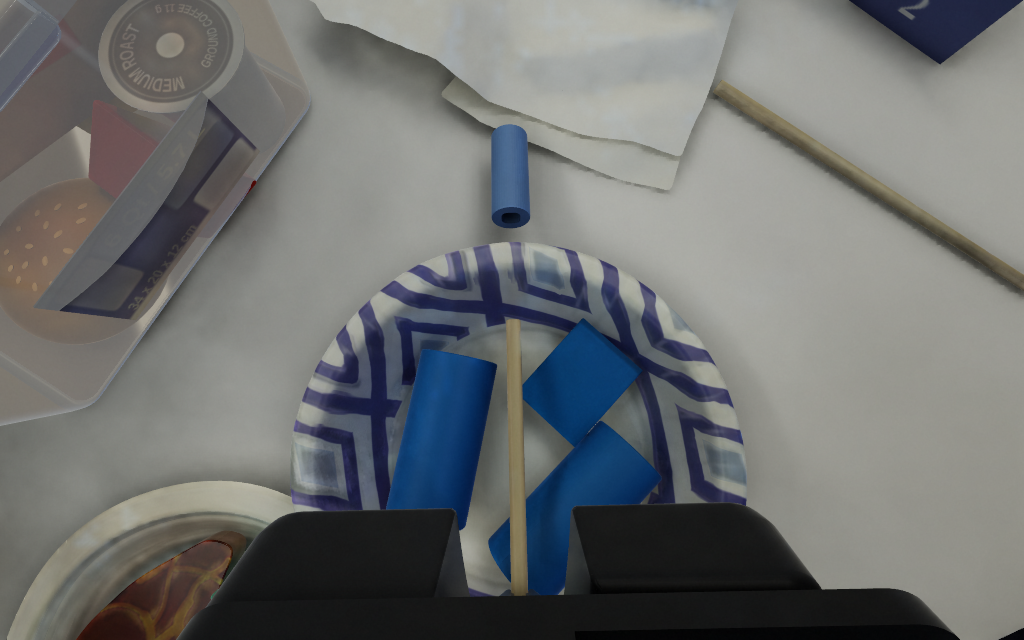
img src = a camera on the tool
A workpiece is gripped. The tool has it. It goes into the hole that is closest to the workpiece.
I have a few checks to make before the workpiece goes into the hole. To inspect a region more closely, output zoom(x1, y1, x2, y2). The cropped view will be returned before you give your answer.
zoom(330, 190, 600, 460)
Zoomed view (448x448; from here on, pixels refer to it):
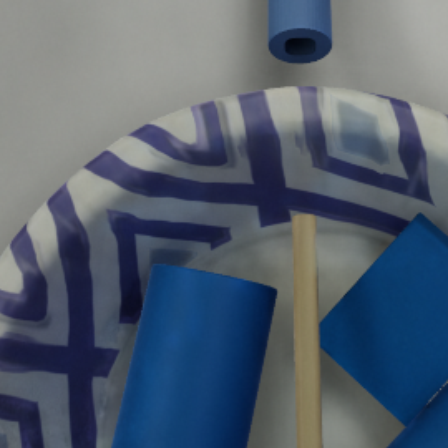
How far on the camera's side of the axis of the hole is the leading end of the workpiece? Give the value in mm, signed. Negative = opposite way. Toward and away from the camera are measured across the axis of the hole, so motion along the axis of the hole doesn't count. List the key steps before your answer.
Leading end at (304, 217), hole at (300, 46)
Gap along the axis ≈ 40.9 mm
Pushed straight in, it lands at (300, 54)
Its miss has a component of 7.8 px farther from the camera
Scale that way ≈ 2.38 px/mm
Offset = 7.8 / 2.38 = 3.3 mm
Answer: -3.3
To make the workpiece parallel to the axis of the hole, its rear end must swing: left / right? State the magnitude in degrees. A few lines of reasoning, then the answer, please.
Leading end at (304, 217)
30 mm back along its center line: (307, 357)
If it were straight, that would be at (307, 356)
The difference has a component of 0.2 px right
At about 4.93 px/mm, that's 0.2 / 4.93 = 0.0 mm
Its rear end leans asin(0.0 / 30) = 0° that way
Answer: 0°
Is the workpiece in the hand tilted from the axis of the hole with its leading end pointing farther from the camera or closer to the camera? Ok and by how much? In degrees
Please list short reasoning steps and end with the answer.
If it were straight, the workpiece would be seen about 70° from end-on
It's seen about 71° from end-on
Its rear end leans 71 - 70 = 1° farther from the camera, so its leading end points closer to the camera
Answer: 1° closer
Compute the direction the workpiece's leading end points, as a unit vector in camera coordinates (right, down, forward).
[-0.02, -0.95, 0.32]
